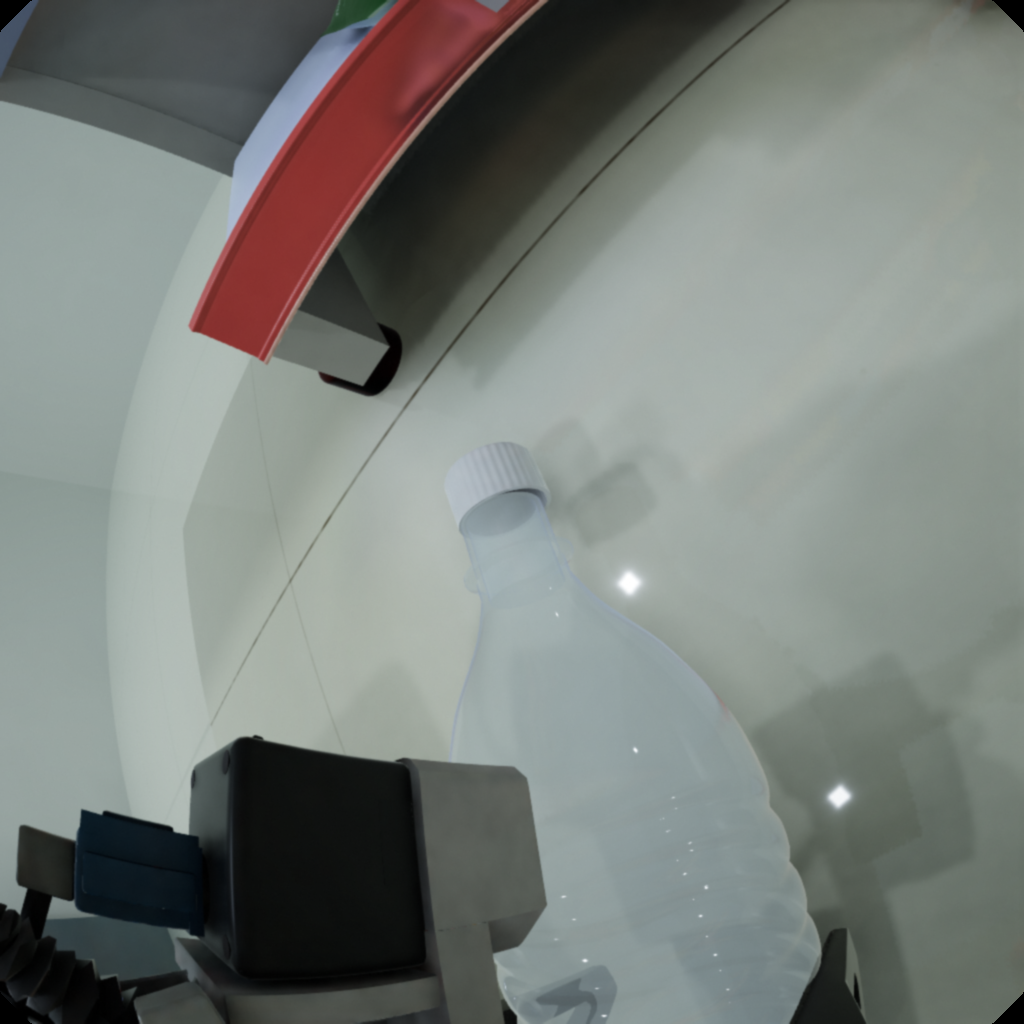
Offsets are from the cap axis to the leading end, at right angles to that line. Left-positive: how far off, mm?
1.4 mm

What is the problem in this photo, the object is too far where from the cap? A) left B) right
A

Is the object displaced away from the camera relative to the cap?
No

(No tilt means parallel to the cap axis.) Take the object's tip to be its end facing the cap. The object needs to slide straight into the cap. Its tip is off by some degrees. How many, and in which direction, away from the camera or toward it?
3.0 degrees, away from the camera.

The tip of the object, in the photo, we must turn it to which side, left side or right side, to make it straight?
left
